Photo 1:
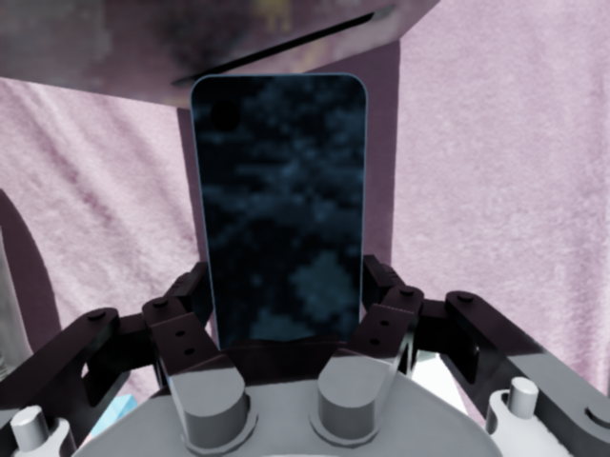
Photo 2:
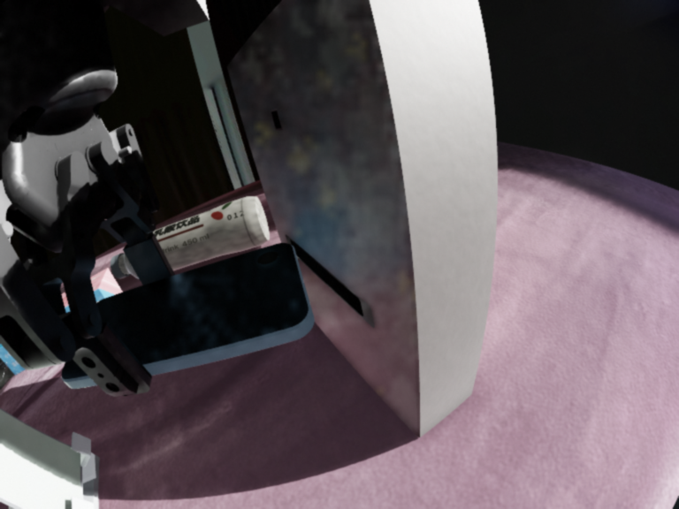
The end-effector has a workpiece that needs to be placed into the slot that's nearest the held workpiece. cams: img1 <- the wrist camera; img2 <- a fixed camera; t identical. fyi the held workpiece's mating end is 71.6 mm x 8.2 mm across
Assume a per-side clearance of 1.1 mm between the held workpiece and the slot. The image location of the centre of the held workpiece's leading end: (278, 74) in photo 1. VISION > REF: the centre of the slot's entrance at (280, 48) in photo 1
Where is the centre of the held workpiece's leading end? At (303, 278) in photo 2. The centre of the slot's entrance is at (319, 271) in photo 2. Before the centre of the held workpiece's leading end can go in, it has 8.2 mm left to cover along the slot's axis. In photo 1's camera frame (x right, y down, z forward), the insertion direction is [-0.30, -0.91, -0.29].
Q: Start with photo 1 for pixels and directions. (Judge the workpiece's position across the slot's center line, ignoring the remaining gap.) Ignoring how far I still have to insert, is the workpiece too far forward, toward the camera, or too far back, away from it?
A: It's too far back.
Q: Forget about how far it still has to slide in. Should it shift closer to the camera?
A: Yes
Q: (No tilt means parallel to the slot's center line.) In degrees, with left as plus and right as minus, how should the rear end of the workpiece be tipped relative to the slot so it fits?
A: -16°
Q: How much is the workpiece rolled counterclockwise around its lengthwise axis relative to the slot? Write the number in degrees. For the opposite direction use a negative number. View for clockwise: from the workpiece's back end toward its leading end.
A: -3
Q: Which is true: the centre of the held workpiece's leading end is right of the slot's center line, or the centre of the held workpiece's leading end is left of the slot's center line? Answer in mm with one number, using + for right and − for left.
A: -4
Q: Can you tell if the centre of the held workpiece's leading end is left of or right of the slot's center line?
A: left
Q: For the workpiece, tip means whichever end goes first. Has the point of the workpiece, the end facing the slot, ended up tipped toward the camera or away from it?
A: Away from it
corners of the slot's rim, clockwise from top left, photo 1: (187, 77), (375, 11), (369, 20), (196, 81)
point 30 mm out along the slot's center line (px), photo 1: (303, 126)
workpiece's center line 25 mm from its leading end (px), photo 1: (281, 139)
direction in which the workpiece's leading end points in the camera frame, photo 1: [-0.03, -0.96, -0.28]
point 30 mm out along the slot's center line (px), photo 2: (264, 299)
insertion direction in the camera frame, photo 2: [0.84, -0.42, 0.34]
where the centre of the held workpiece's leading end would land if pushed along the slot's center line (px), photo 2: (317, 270)
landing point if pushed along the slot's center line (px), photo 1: (271, 52)
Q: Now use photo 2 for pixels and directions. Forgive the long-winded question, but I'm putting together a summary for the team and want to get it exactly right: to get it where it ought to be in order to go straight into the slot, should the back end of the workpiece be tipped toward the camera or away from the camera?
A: Toward
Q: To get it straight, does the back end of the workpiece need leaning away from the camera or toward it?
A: Toward the camera
